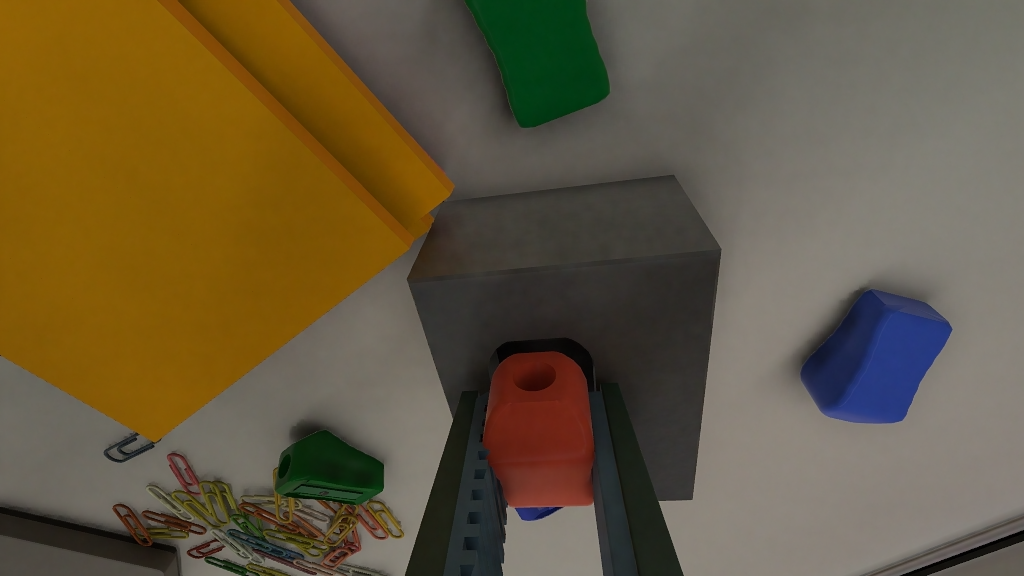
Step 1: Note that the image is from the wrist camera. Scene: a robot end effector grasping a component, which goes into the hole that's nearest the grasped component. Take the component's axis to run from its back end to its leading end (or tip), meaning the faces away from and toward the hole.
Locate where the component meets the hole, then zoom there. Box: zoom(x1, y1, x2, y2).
zoom(340, 260, 610, 530)
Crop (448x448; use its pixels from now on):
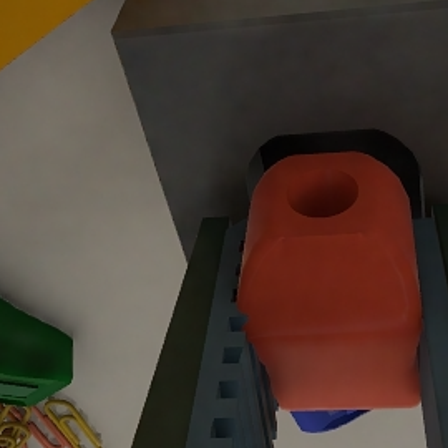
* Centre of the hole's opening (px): [342, 239]
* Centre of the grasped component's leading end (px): [337, 258]
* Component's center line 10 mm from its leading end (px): [336, 322]
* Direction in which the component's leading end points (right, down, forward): [0.06, -0.51, 0.86]
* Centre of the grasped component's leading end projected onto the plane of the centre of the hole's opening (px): [337, 241]
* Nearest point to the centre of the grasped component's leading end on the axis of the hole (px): [342, 255]
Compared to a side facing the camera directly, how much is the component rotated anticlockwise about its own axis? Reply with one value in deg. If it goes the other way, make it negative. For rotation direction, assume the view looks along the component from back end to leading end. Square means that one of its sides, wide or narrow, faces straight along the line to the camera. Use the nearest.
5
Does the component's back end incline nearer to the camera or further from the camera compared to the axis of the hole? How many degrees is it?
3° nearer
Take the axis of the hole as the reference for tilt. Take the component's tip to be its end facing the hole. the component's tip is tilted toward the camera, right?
no
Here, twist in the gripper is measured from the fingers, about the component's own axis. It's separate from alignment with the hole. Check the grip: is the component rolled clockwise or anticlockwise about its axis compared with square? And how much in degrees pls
1° anticlockwise
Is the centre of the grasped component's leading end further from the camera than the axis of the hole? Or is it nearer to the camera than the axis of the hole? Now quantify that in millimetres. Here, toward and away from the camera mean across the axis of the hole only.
0 mm
